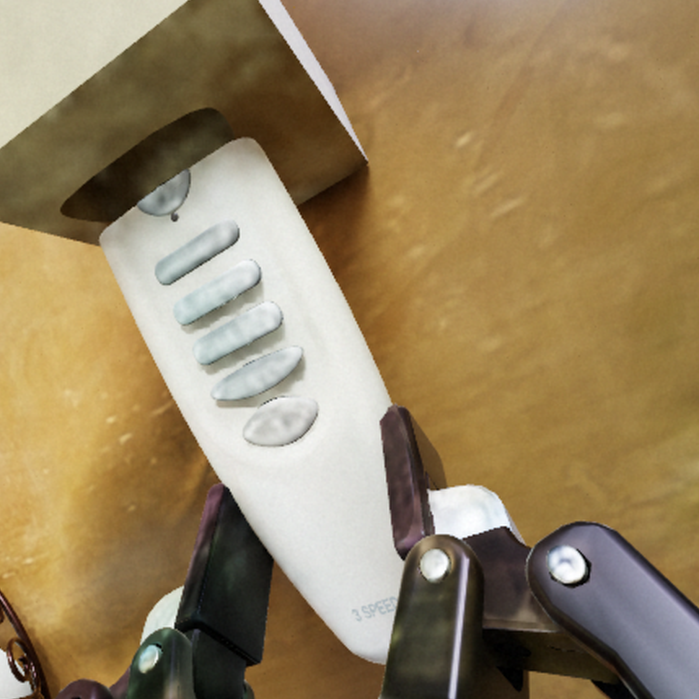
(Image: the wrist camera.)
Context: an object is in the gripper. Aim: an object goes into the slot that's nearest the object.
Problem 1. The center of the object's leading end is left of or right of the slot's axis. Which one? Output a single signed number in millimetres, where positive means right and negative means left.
5.1
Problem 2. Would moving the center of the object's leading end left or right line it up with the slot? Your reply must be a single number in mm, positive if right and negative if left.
-5.1
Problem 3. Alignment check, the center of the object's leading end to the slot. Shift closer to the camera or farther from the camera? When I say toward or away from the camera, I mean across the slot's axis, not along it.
Farther
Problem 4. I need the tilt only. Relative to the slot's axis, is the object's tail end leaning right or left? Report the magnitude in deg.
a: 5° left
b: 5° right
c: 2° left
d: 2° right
b
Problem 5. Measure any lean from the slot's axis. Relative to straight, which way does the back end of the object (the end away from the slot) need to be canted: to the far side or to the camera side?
Camera side
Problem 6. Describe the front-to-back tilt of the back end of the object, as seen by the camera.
Leaning away from the camera
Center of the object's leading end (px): (180, 191)
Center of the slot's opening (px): (151, 173)
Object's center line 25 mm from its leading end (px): (226, 279)
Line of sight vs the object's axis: 69°
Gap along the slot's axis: 12.9 mm
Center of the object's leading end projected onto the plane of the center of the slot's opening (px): (161, 147)
